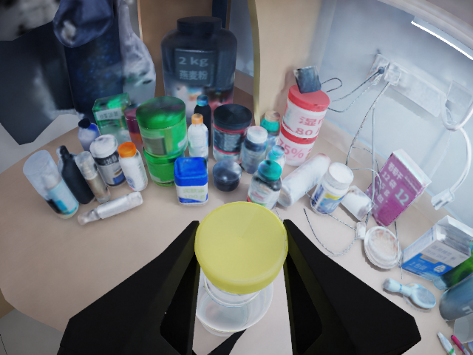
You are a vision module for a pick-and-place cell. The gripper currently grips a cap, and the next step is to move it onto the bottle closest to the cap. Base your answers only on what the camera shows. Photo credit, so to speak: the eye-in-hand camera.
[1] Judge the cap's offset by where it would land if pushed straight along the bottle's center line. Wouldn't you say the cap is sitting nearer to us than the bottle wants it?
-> Yes
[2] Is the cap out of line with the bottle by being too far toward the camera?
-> Yes
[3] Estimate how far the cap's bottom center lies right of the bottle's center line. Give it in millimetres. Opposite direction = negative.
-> 1
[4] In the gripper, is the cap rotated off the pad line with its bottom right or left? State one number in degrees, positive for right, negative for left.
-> 0
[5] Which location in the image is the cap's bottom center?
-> [241, 254]
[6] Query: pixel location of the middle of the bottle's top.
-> [236, 267]
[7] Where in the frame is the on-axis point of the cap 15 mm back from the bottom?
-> [241, 241]
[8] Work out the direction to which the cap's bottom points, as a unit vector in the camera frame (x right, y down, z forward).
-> [0.03, 0.66, 0.75]
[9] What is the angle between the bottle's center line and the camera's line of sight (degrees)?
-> 19°
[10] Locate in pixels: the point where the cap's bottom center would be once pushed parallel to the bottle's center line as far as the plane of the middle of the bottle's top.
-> [237, 271]
